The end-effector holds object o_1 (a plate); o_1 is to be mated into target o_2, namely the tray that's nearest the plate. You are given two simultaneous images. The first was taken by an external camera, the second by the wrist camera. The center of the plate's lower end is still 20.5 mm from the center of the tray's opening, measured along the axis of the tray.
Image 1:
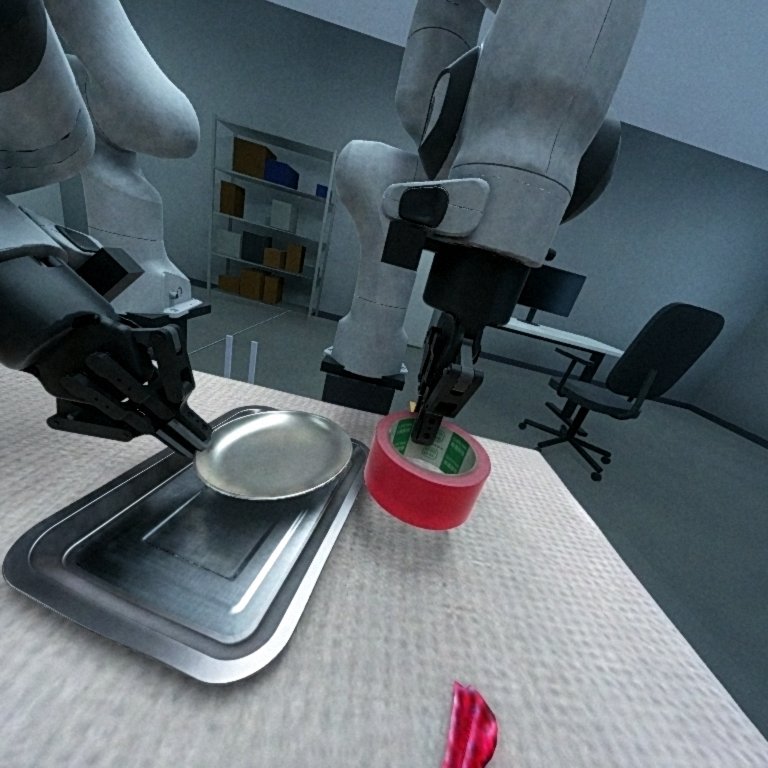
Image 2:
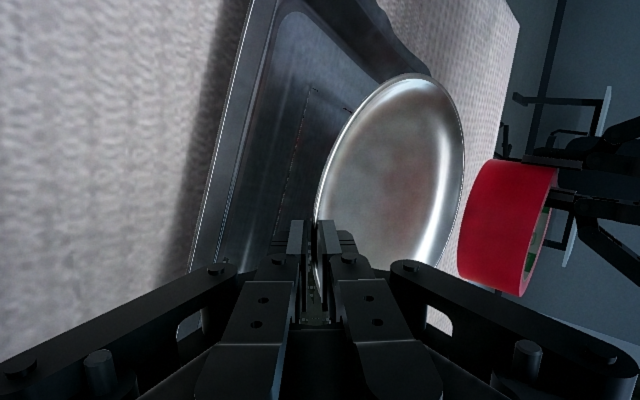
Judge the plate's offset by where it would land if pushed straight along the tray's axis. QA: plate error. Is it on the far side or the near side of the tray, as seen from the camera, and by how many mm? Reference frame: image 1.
Far side, 17 mm
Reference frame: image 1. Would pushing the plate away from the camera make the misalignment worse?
Yes
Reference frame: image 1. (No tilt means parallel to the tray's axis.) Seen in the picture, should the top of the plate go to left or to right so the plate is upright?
right
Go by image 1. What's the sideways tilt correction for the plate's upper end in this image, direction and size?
Right, 7°
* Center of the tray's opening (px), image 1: (249, 485)
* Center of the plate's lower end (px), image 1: (279, 456)
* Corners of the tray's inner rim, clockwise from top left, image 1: (4, 557), (249, 407), (369, 449), (250, 675)
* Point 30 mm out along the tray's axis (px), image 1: (252, 458)
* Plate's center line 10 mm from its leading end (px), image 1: (279, 447)
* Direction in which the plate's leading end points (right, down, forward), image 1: [-0.12, 0.92, 0.38]
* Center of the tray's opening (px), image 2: (335, 236)
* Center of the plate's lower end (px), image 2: (386, 202)
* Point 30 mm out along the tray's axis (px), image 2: (380, 250)
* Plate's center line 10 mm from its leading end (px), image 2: (401, 206)
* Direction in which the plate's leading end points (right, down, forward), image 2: [-0.70, -0.22, 0.68]
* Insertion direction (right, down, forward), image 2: [-0.78, -0.21, 0.59]
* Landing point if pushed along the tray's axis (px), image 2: (356, 195)
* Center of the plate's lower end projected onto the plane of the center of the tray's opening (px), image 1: (276, 472)
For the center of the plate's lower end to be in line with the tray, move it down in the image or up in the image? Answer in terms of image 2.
Down
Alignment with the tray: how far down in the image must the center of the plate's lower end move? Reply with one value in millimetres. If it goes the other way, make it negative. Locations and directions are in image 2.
27
